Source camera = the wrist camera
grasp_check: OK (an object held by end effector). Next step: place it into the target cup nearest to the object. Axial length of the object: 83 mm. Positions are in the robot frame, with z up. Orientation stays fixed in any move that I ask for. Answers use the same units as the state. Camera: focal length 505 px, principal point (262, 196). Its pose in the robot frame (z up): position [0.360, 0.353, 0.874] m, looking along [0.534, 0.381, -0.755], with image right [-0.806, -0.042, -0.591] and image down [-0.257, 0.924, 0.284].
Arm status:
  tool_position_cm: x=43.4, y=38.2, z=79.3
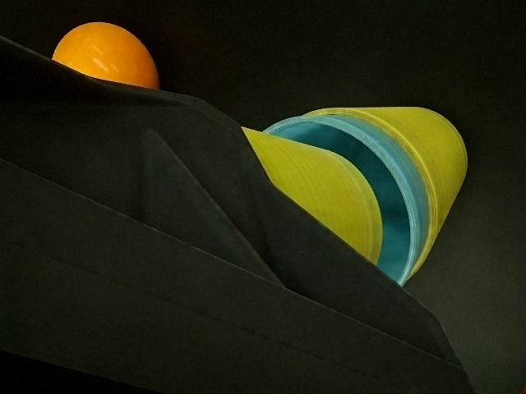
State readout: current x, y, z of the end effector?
x=43.4, y=38.2, z=79.3
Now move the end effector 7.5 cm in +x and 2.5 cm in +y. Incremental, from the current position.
x=7.5, y=2.5, z=0.0
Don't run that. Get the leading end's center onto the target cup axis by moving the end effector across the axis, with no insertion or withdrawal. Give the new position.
x=43.9, y=38.5, z=79.3
